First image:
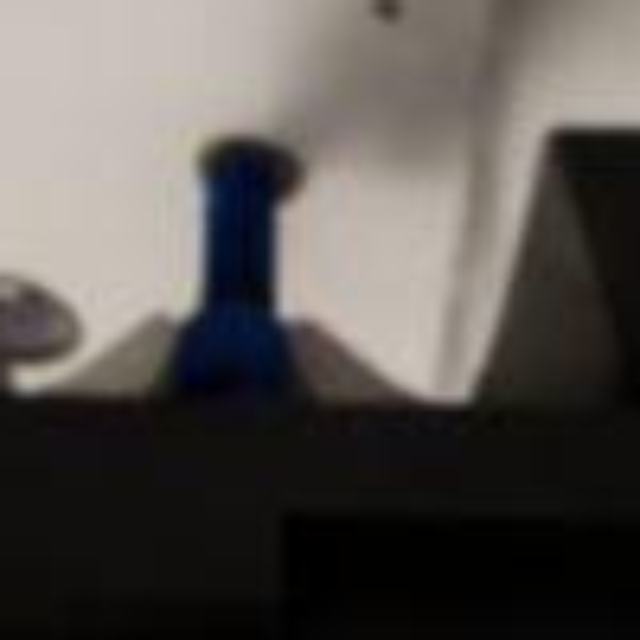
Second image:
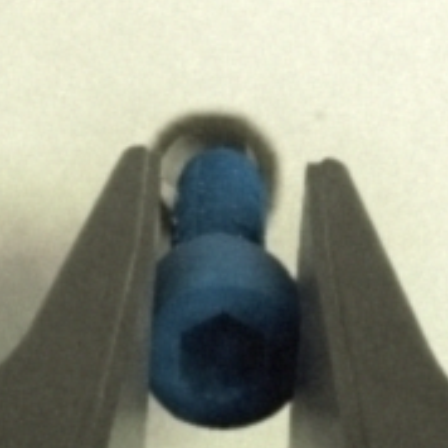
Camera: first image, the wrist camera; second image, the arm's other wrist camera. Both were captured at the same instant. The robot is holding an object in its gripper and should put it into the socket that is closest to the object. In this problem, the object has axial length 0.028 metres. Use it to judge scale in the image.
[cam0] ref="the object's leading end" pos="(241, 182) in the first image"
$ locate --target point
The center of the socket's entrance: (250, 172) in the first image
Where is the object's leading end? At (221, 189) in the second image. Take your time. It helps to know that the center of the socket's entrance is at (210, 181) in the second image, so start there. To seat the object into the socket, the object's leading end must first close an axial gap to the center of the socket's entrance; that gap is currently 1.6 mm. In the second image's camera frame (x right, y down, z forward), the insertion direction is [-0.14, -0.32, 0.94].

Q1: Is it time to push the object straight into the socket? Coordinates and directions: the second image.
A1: No. Tilt the object's back end 9° to the right and 6° toward the viewer, pivoting on its leading end. Move the object 0.6 mm to the left and 0.6 mm toward the viewer. Then slide it straight in.
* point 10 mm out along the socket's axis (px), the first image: (237, 254)
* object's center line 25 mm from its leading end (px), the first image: (232, 387)
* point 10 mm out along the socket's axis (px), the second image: (224, 217)
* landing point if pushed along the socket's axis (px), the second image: (219, 184)
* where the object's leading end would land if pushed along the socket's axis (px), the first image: (243, 170)
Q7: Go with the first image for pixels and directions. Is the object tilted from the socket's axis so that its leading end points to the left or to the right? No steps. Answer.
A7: left
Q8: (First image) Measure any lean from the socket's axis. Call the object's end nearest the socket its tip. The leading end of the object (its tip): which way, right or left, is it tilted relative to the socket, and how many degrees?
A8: Left, 5°
